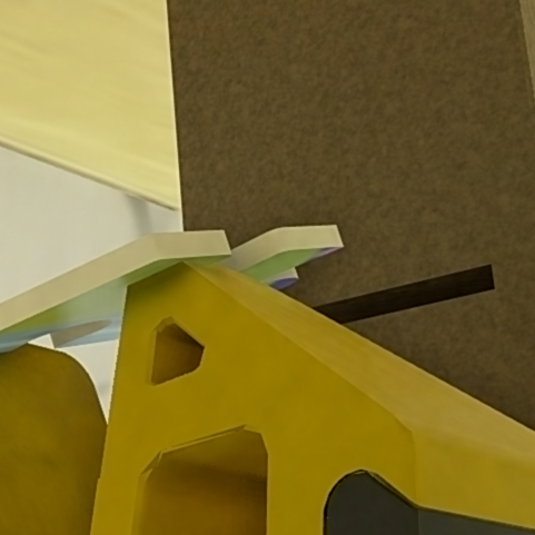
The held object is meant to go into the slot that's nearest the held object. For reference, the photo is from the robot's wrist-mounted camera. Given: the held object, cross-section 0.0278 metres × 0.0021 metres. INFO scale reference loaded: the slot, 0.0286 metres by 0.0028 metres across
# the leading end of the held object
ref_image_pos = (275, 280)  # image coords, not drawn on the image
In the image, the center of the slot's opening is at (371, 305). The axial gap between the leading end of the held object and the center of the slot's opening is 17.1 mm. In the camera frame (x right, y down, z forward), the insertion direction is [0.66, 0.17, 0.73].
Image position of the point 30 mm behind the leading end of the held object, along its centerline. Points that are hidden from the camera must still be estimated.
(97, 299)
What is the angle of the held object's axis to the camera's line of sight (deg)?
30 deg
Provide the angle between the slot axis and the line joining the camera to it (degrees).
31 deg
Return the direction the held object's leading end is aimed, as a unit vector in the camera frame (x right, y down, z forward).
[0.63, -0.07, 0.77]
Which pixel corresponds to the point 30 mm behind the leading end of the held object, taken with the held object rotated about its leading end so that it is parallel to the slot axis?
(86, 216)
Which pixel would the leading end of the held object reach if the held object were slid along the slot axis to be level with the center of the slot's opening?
(358, 308)
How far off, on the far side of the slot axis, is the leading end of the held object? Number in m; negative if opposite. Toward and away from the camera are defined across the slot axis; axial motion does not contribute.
+0.0015
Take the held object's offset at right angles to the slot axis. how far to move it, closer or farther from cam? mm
closer, 1.5 mm
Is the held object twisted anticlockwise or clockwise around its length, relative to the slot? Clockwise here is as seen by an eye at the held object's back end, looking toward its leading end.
anticlockwise
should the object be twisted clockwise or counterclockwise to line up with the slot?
clockwise
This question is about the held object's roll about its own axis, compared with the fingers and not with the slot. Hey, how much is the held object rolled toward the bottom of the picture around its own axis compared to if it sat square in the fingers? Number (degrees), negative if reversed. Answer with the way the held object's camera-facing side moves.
+1
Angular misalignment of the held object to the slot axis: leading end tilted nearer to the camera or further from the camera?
further
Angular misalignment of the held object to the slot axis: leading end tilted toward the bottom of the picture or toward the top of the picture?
up
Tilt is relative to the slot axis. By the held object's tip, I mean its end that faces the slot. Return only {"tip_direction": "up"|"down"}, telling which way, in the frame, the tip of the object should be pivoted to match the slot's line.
{"tip_direction": "down"}
